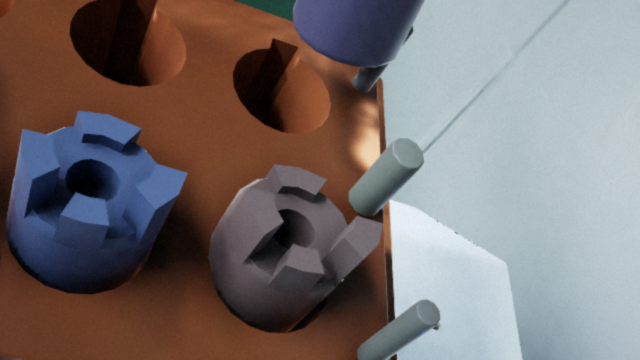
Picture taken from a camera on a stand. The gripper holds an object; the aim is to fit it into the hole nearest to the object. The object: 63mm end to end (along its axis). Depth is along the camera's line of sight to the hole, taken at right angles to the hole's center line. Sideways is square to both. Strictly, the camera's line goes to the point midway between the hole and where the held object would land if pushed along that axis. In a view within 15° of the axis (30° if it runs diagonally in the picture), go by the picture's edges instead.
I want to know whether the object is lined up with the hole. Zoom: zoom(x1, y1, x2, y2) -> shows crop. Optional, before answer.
zoom(170, 0, 430, 260)
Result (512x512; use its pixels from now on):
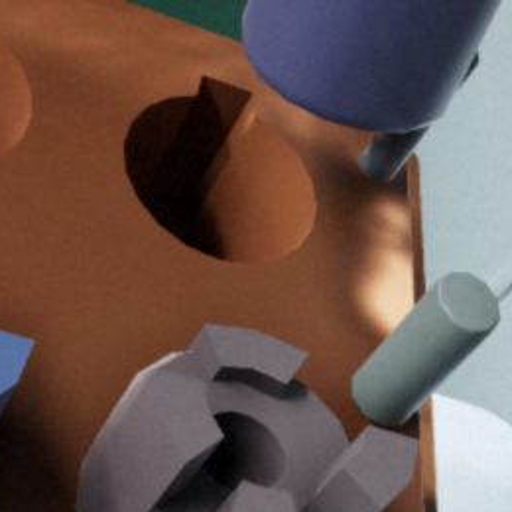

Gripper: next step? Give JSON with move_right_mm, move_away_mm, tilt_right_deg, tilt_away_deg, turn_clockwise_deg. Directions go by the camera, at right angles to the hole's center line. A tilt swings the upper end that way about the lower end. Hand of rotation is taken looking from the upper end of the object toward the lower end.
{"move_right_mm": -6.8, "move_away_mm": -5.6, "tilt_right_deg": 8, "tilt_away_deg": -8, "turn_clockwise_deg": 0}
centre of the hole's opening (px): (222, 166)
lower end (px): (342, 69)
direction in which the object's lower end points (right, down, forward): [-0.34, 0.69, 0.64]
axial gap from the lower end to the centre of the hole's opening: 21 mm
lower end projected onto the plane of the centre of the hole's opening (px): (277, 169)
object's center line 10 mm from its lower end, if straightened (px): (377, 15)
